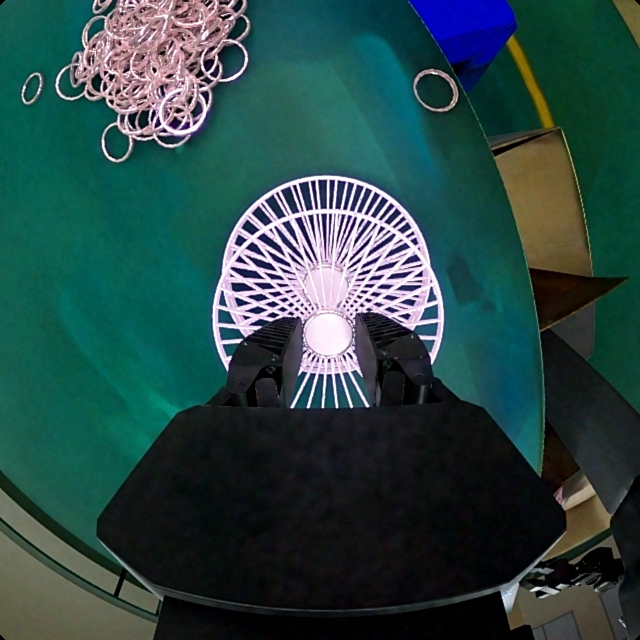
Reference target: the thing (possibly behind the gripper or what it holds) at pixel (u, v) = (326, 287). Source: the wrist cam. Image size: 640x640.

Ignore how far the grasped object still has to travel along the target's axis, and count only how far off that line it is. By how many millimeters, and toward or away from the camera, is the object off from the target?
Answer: 18.8 mm away from the camera.

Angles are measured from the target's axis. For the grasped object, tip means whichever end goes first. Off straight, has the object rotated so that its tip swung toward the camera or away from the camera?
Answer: Away from the camera

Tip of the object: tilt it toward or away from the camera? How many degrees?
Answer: Toward, 5°

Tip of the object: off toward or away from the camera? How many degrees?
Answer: Away, 5°
